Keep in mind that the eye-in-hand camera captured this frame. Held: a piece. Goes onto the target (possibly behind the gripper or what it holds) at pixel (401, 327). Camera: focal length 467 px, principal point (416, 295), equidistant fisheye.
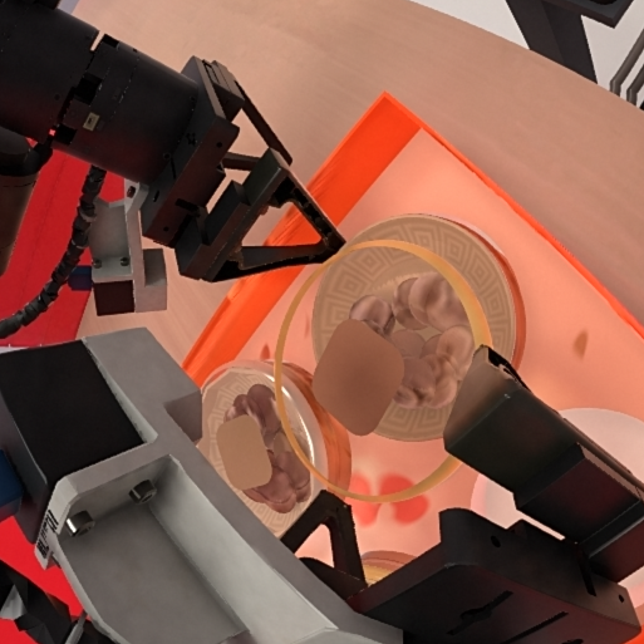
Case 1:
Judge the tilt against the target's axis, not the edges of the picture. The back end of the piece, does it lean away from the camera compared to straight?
Yes
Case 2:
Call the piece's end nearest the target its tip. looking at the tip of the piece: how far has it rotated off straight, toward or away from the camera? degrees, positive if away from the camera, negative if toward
-5°
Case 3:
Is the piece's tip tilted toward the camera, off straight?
Yes.
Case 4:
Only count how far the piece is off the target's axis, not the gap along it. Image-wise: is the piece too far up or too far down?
Too far down
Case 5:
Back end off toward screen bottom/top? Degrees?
Toward screen top, 6°
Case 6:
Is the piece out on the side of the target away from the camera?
Yes
